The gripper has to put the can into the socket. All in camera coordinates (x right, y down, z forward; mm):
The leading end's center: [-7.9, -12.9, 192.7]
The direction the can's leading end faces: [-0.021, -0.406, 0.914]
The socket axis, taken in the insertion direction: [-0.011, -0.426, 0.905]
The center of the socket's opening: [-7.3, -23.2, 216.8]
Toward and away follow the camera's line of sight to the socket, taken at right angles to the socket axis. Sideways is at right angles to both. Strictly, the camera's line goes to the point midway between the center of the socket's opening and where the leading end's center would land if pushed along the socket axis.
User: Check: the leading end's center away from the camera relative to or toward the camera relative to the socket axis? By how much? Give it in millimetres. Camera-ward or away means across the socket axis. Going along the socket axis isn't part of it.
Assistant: Toward, 0.9 mm
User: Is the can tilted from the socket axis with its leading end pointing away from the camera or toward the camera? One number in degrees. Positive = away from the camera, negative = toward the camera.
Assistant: 1
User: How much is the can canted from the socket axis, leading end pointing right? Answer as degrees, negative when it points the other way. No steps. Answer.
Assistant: 0
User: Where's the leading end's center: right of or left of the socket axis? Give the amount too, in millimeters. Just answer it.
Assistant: Left, 0.9 mm
